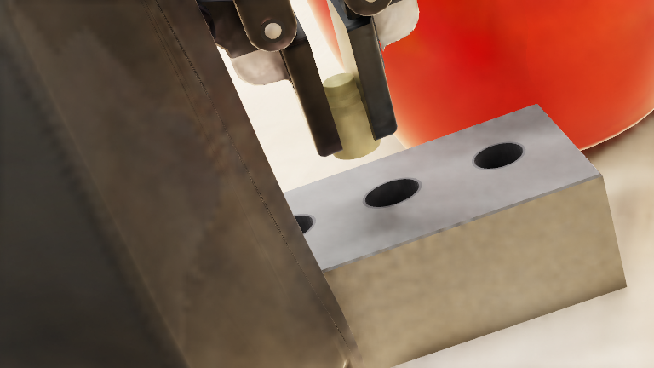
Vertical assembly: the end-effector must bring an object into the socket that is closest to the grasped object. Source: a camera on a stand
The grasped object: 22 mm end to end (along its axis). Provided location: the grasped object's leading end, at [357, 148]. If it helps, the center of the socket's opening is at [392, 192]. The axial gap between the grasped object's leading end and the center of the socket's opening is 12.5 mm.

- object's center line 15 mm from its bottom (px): [343, 102]
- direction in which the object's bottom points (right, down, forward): [0.25, 0.80, 0.54]
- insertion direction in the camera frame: [0.32, 0.84, 0.43]
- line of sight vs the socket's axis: 62°
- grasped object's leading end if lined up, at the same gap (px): [378, 153]
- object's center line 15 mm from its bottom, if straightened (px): [340, 100]
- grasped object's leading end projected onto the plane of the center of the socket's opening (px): [370, 187]
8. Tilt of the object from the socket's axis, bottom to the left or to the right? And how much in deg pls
3° left
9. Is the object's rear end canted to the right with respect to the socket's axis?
yes
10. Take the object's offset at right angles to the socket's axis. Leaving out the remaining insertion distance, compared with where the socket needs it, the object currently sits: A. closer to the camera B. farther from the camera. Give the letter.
B
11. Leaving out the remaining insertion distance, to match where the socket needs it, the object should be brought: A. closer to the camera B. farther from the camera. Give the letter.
A
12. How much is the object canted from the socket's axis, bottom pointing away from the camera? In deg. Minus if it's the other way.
+7
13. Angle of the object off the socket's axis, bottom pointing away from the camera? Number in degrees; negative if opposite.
+7
